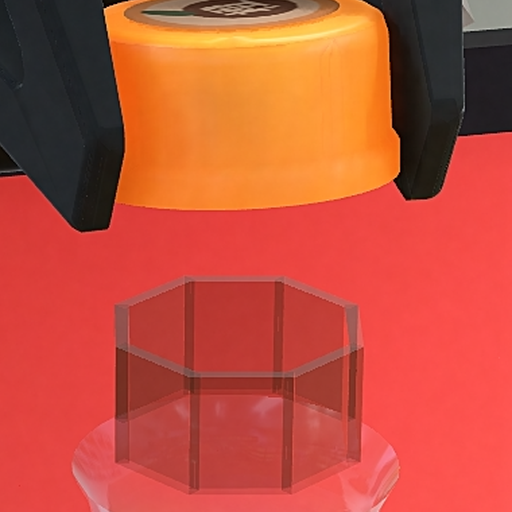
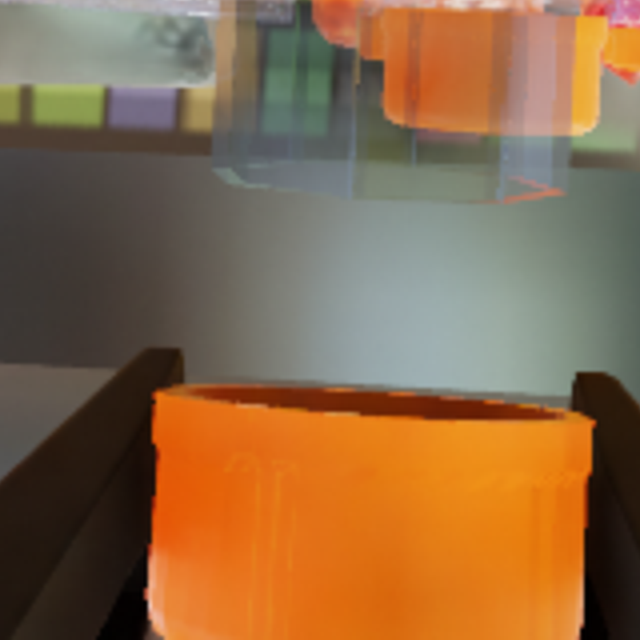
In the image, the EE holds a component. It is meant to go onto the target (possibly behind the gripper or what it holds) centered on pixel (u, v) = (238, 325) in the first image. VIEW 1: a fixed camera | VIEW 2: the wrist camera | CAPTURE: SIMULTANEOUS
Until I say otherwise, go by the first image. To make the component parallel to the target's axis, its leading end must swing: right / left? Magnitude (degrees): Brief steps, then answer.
Leading end at [239, 174]
10 mm back along its center line: [234, 74]
If it were straight, that would be at [240, 79]
The difference has a component of 6.1 px left
At about 10.32 px/mm, that's 6.1 / 10.32 = 0.6 mm
Its back end leans asin(0.6 / 10) = 3° that way, so its leading end points right
Answer: Left, 3°
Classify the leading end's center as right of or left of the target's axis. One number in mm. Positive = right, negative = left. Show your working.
Leading end at [239, 174], target at [238, 325]
Gap along the axis ≈ 16.0 mm
Pushed straight on, it lands at [236, 323]
Its miss has a component of 1.6 px left
Scale that way ≈ 10.1 px/mm
Offset = 1.6 / 10.1 = 0.2 mm
Answer: -0.2
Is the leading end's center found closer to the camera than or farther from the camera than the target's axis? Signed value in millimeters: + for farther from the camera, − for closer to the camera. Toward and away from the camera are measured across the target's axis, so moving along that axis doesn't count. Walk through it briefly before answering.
The first image: leading end at [239, 174], target at [238, 325]
The second image: leading end at [374, 402], target at [385, 180]
Let g be the gap along the axis, d the offset away from the first image's camera, and s the offset to the right in the first image
s ≈ -0.2 mm
In the first image it looks 14.8 mm out along the axis: 0.91 g + 0.41 d = 14.8
In the second image it looks 15.9 mm out along the axis: 0.99 g + 0.1 d - 0.03 s = 15.9
Solving: g = 16.0 mm, d = 0.6 mm
Answer: 0.6
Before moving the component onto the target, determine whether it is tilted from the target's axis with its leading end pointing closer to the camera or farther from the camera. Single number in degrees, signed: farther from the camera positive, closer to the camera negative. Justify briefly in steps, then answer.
If it were straight, the component would be seen about 67° from end-on
It's seen about 78° from end-on
Its back end leans 78 - 67 = 11° farther from the camera, so its leading end points closer to the camera
Answer: -11
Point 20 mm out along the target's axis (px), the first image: [241, 138]
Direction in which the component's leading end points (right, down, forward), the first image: [0.02, 0.97, 0.26]
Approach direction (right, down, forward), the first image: [-0.05, 0.90, 0.43]
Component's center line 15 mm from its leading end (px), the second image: [362, 624]
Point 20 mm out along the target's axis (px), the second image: [371, 456]
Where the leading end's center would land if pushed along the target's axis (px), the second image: [385, 181]
